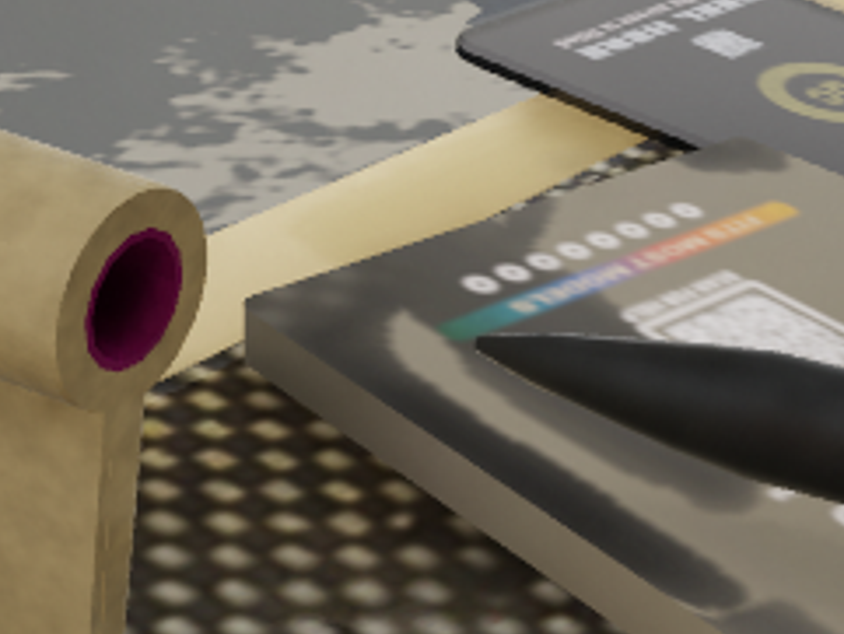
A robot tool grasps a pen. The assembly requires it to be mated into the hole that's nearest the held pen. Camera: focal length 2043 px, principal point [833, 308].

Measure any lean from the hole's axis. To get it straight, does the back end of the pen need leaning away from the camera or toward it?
Away from the camera
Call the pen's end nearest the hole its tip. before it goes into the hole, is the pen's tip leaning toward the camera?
no
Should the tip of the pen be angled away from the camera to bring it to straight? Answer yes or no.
no
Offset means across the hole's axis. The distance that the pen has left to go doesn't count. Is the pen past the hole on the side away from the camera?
No
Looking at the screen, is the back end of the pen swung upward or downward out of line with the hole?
upward
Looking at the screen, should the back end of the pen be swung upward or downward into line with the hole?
downward
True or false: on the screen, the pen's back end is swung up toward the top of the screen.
True
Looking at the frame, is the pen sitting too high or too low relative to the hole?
Too high
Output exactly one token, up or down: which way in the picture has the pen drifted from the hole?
up
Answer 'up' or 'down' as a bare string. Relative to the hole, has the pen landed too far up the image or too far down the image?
up
